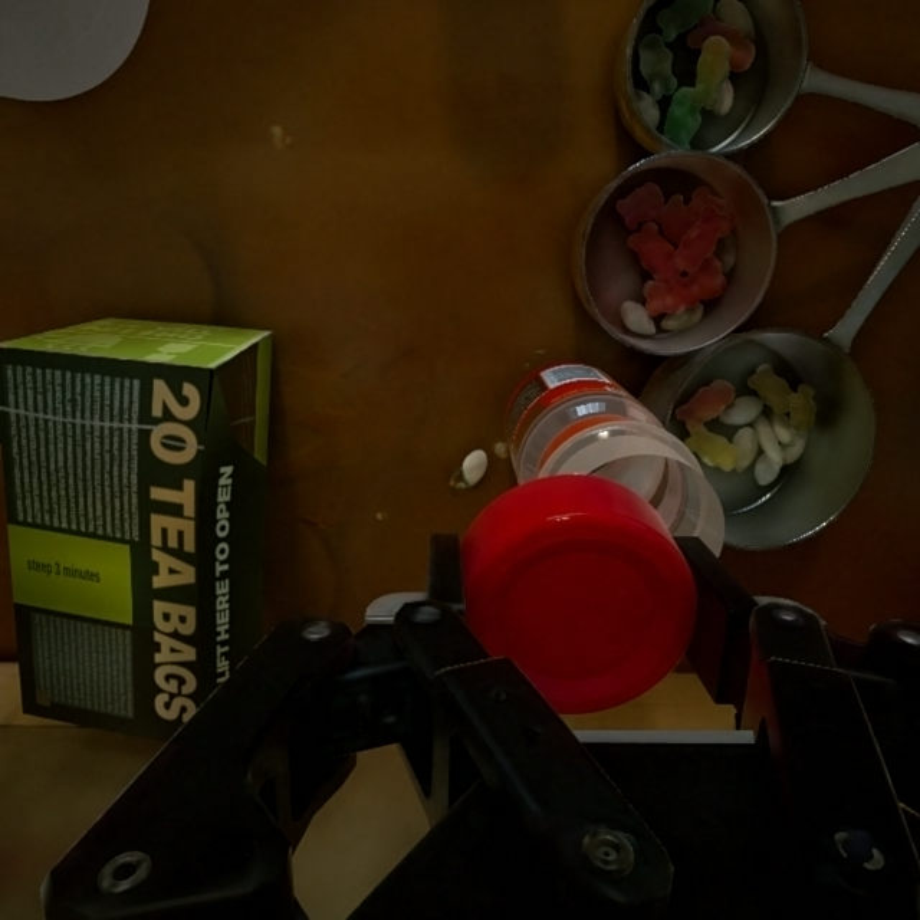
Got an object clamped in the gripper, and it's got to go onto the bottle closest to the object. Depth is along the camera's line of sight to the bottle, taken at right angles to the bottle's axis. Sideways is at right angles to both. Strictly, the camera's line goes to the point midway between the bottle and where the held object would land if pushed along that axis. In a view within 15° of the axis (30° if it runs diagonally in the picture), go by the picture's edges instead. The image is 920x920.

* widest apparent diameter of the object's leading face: 221 px
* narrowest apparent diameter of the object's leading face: 188 px
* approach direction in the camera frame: [-0.01, -0.30, 0.96]
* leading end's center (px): (564, 574)
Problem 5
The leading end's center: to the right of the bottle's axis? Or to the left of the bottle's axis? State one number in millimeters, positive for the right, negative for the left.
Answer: -21
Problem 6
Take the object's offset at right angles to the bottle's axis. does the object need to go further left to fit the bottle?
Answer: no
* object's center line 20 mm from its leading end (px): (578, 623)
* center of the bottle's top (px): (622, 510)
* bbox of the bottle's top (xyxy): [538, 429, 706, 586]
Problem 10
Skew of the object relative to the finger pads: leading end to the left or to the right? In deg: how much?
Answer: 0°
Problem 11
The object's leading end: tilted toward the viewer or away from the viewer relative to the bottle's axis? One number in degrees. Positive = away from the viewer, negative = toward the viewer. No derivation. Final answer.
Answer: -4
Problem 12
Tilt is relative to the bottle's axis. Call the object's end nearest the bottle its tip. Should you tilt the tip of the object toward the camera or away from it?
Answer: away
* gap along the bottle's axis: 35 mm
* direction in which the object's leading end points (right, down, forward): [-0.01, -0.37, 0.93]
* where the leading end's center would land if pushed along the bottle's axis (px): (545, 518)
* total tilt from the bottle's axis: 5°
